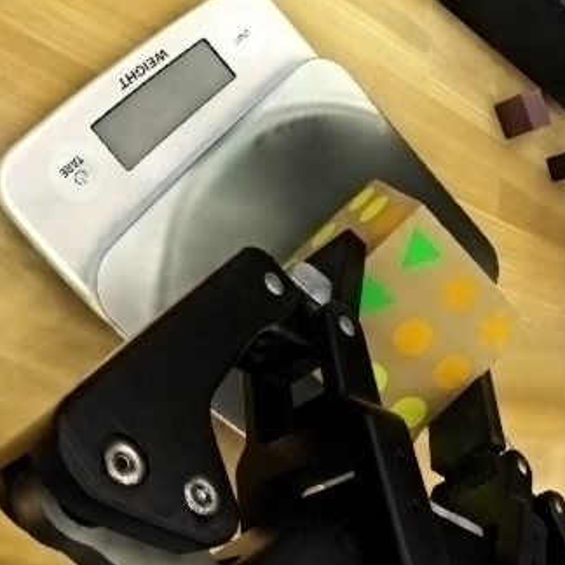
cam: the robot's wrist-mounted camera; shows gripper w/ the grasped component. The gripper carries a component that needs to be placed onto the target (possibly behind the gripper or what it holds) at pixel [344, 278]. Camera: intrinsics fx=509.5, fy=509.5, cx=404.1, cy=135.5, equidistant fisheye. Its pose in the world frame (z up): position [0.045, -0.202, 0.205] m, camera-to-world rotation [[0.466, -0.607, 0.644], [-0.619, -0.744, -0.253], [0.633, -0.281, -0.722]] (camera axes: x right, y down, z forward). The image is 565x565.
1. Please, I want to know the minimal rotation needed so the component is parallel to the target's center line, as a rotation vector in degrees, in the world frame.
[2, 30, 0]
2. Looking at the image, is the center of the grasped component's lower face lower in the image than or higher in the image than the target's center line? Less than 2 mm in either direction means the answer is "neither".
neither
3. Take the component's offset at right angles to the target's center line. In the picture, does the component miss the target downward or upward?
It misses downward in the picture.
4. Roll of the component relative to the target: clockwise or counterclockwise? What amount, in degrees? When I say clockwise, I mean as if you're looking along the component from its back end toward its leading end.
0.1° clockwise
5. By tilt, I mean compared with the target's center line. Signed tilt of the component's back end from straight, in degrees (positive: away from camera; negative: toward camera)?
-24.2°
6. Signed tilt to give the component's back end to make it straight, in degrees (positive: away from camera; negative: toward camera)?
+24.2°
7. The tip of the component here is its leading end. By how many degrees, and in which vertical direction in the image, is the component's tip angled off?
19.3° up
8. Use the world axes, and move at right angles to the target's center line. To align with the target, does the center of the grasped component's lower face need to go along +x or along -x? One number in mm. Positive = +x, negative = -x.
0.6
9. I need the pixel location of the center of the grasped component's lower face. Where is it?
(369, 278)
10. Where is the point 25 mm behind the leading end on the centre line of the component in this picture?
(386, 301)
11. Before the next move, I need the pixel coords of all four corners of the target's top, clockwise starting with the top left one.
(72, 283), (325, 41), (508, 261), (374, 515)
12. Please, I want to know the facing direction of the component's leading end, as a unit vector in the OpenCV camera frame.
[-0.29, -0.04, 0.96]
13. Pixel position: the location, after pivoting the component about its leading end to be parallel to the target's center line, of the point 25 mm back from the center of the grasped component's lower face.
(411, 274)
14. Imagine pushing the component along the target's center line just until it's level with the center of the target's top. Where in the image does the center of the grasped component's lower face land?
(345, 281)
